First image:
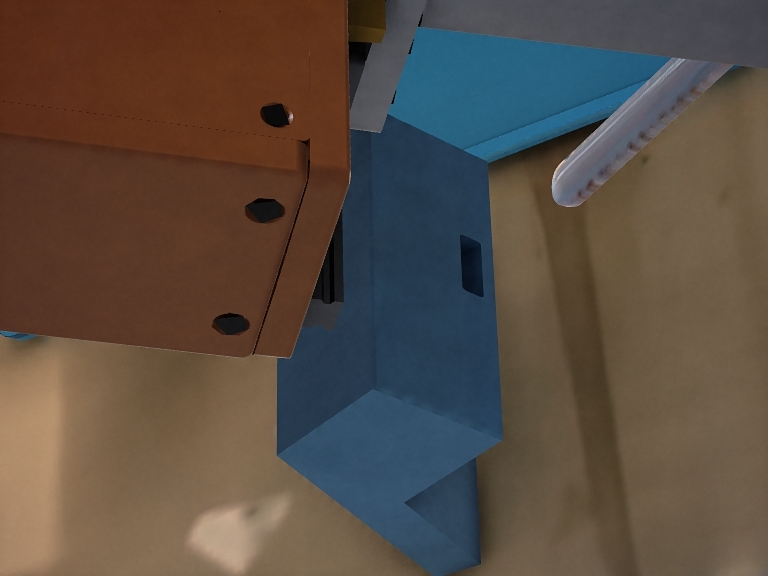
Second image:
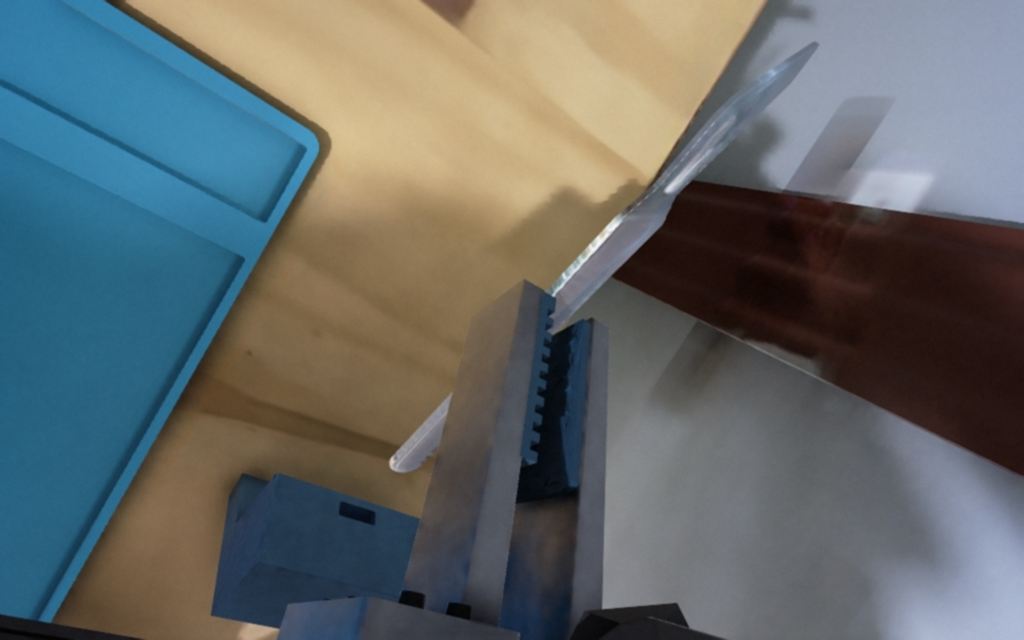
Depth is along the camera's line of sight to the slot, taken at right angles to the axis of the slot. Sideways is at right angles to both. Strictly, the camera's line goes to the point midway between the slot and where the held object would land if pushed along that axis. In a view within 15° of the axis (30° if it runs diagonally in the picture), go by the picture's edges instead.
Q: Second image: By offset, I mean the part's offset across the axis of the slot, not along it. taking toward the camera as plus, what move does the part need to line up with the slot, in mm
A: -1.5 mm

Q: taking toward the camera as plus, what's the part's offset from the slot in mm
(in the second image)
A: +1.5 mm

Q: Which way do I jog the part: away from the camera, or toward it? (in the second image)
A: away

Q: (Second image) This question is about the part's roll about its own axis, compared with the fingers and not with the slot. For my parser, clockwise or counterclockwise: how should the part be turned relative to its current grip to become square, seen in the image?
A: clockwise

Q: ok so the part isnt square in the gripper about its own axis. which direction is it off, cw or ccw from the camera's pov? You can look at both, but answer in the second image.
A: ccw

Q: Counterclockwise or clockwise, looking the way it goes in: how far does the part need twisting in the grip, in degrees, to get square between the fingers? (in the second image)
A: clockwise, 10 degrees

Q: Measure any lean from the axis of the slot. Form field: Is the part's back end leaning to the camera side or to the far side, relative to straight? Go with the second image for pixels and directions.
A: The back end leans 6° to the camera side.

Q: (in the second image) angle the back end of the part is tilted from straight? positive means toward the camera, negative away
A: +6°

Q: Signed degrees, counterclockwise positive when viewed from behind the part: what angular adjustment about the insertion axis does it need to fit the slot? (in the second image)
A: -8
